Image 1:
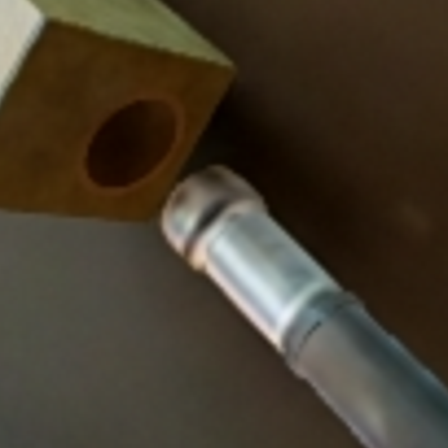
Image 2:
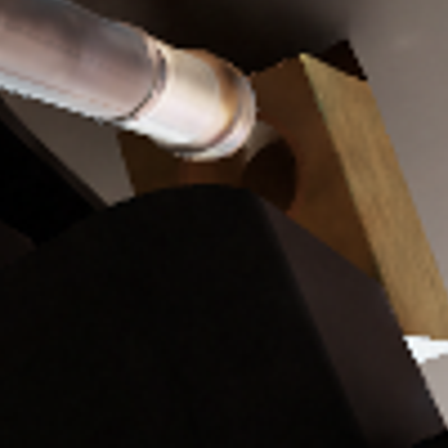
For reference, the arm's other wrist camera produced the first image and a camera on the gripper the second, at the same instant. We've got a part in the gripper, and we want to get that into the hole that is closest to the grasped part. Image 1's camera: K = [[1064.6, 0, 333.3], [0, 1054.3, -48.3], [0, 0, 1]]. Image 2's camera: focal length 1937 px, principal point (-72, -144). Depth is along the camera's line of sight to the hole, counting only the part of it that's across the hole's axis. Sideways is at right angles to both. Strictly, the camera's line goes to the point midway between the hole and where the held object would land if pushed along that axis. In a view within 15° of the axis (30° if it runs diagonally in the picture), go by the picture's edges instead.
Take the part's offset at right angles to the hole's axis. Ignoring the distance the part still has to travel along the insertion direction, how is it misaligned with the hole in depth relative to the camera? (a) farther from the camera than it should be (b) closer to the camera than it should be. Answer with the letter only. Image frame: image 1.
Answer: a

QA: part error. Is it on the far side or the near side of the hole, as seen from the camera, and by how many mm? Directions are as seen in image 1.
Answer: Far side, 7.4 mm
